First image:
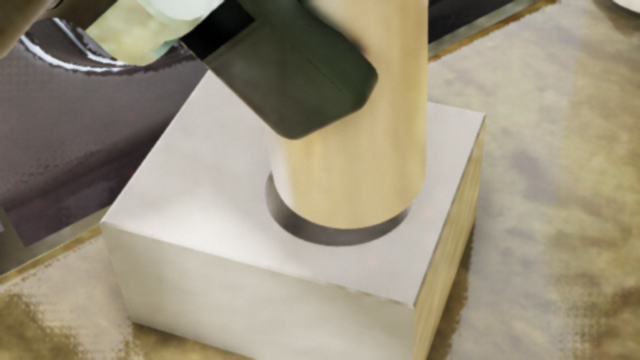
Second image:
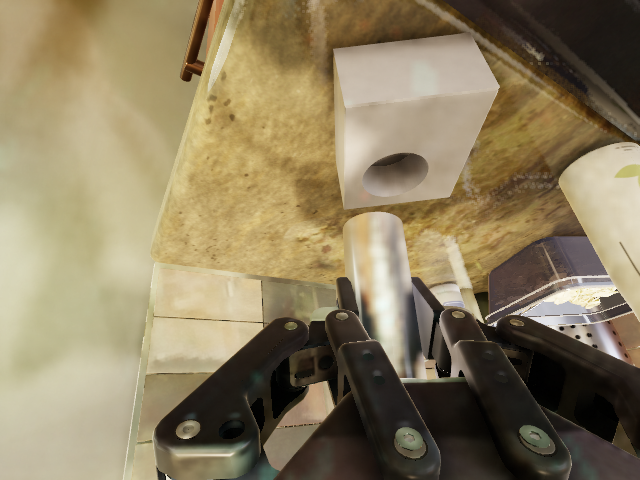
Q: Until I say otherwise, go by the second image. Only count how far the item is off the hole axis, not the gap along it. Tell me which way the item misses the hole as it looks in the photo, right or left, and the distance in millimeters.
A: Left, 17.7 millimeters
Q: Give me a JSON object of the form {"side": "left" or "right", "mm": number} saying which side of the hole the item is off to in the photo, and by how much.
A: {"side": "left", "mm": 17.7}
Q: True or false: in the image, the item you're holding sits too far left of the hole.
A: True
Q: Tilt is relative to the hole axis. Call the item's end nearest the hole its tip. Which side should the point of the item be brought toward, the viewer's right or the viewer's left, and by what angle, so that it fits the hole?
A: The viewer's left, 5°
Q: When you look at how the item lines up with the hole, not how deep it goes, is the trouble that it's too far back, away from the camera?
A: Yes
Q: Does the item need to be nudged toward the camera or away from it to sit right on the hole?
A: Toward it
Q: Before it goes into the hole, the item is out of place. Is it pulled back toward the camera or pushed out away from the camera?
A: Pushed out
